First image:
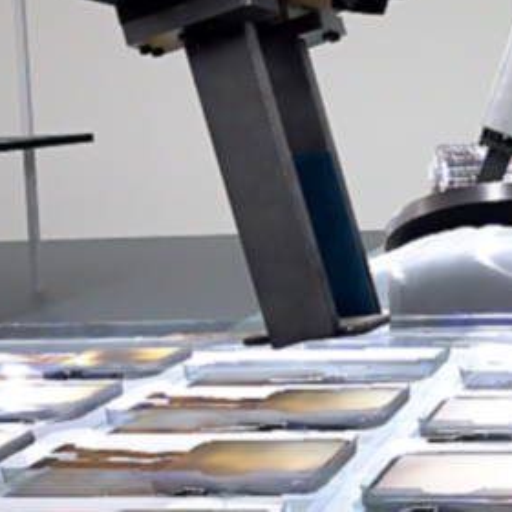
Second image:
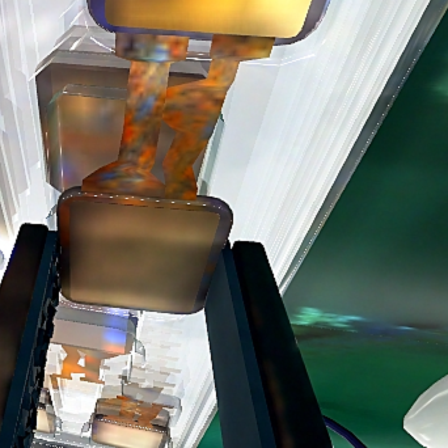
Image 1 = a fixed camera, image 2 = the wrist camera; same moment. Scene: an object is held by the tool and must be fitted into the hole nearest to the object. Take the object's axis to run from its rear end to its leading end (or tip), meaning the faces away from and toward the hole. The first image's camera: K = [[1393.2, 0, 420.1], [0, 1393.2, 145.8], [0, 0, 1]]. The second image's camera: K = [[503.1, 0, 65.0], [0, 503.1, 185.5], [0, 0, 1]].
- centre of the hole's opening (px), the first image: [317, 353]
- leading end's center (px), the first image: [318, 334]
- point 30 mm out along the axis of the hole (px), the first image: [311, 252]
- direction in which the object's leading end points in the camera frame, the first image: [0.12, 0.99, -0.03]
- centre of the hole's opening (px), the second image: [122, 232]
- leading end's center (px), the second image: [137, 252]
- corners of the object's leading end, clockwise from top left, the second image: [56, 181], [238, 196], [202, 309], [60, 294]
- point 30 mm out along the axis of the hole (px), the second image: [105, 361]
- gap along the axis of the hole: 5 mm
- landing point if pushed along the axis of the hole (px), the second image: [139, 233]
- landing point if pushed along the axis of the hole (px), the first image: [319, 350]
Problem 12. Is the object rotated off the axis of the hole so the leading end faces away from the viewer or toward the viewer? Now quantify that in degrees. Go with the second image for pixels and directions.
5° away
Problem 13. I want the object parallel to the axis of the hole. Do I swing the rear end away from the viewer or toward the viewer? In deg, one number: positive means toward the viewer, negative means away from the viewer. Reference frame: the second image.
-5
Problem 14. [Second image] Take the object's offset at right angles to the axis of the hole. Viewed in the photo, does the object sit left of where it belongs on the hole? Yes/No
No
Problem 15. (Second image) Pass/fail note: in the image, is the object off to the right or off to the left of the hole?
Off to the right
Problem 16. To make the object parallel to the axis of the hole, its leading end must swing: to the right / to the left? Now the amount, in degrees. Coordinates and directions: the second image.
3° right
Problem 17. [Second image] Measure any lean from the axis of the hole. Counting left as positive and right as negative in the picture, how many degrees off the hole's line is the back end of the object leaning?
-3°
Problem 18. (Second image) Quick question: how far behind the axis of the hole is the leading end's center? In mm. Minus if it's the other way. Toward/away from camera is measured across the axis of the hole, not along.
0
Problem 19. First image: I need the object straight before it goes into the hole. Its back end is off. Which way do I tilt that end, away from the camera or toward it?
Toward the camera.
